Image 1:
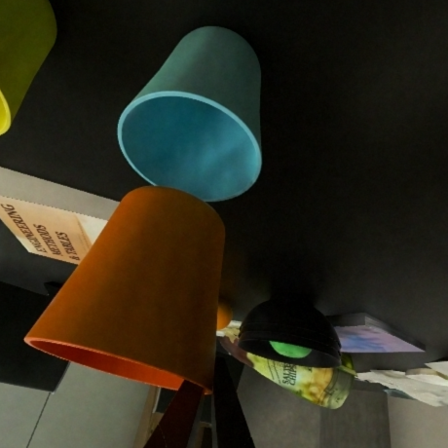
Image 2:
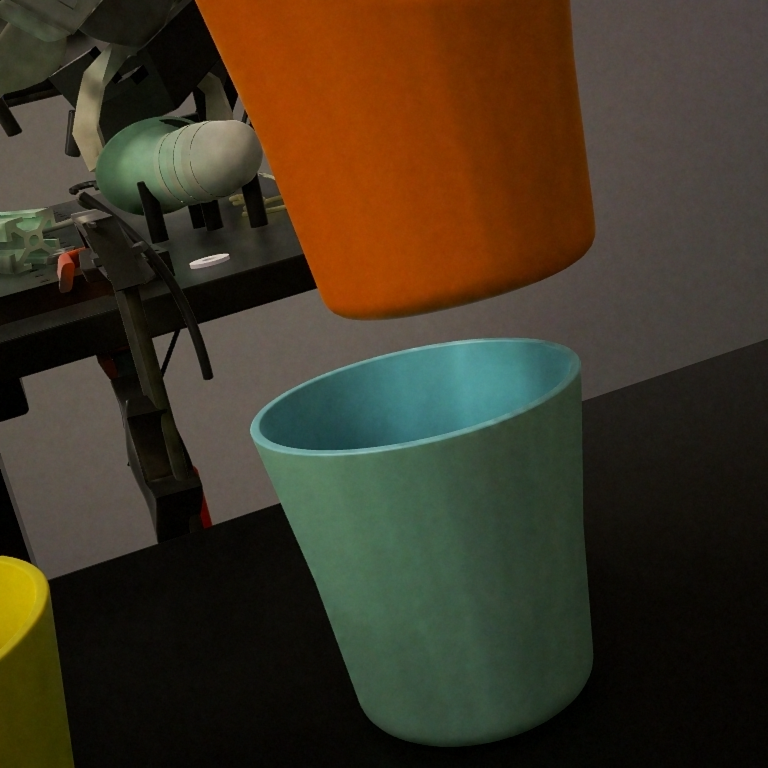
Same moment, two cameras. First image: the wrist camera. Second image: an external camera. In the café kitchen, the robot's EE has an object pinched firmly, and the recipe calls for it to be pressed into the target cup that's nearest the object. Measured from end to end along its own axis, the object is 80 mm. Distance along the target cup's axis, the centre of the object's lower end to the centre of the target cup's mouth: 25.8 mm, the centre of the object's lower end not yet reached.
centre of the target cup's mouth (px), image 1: (188, 157)
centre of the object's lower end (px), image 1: (174, 218)
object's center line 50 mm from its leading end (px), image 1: (145, 301)
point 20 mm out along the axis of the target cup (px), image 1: (178, 186)
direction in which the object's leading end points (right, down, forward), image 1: [0.22, -0.81, 0.54]
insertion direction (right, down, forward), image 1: [0.21, -0.84, 0.49]
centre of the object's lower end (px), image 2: (462, 283)
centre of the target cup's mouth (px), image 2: (413, 389)
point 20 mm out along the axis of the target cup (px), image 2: (395, 308)
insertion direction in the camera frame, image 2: [0.21, 0.94, 0.27]
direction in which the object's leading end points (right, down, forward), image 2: [0.26, 0.94, 0.24]
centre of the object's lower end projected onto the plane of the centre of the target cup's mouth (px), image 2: (484, 395)
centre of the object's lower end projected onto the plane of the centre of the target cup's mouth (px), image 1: (185, 183)
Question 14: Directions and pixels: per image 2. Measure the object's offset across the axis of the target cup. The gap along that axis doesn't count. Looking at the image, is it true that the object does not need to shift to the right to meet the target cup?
Yes
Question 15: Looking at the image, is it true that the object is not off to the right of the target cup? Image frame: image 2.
No
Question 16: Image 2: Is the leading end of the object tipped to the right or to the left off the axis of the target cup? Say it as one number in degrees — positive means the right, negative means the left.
+3
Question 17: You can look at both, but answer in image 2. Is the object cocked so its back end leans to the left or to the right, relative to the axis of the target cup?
left
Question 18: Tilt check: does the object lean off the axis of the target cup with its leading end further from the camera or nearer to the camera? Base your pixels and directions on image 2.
nearer
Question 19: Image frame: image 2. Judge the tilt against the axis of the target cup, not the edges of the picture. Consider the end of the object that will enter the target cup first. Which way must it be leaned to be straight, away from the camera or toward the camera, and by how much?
Away from the camera, 2°
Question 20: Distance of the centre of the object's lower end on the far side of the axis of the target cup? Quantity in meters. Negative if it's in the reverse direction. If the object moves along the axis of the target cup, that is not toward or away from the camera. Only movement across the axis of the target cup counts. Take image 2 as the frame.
-0.0160
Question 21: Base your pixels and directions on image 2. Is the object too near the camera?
Yes
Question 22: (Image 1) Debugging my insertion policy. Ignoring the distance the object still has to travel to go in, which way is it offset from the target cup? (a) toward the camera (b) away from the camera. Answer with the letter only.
b
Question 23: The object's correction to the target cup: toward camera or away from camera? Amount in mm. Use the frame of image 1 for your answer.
Toward camera, 22.3 mm.
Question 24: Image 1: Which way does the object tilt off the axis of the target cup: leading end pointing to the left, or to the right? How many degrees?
right, 1 degree
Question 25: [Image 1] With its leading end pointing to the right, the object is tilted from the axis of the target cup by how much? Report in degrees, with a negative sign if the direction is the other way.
+1
